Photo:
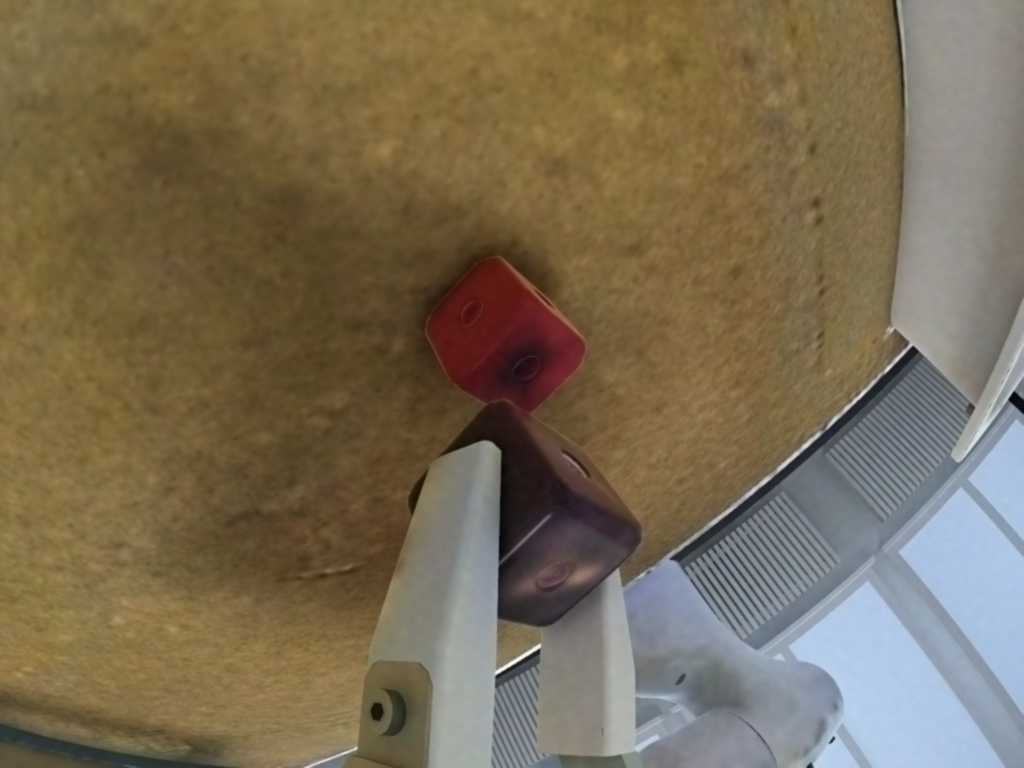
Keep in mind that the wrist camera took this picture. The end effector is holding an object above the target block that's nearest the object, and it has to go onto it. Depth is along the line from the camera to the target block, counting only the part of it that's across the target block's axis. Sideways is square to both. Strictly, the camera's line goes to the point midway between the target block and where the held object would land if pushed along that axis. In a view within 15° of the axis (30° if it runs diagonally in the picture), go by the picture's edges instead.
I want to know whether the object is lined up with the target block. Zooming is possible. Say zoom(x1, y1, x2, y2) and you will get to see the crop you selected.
zoom(180, 220, 660, 700)
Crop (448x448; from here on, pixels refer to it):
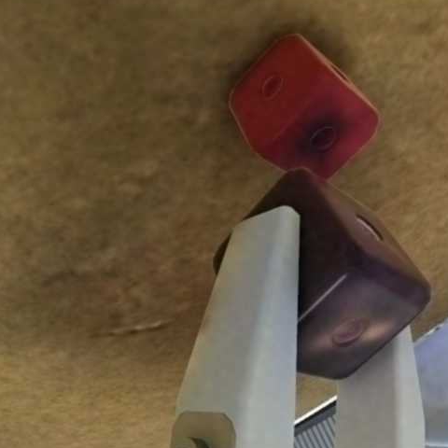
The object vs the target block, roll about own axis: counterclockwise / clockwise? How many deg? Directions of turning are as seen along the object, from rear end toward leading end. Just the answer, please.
Counterclockwise, 1 deg
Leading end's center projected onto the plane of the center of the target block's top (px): [264, 176]
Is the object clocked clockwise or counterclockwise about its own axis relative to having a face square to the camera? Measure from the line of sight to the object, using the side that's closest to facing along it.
Counterclockwise
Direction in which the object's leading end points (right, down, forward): [-0.37, -0.52, 0.77]
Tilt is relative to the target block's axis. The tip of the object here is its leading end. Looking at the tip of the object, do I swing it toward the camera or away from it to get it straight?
Toward
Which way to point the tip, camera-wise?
Toward the camera.
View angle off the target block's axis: 47 deg
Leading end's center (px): [294, 232]
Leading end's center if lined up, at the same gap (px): [361, 191]
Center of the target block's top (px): [325, 139]
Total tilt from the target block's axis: 8 deg
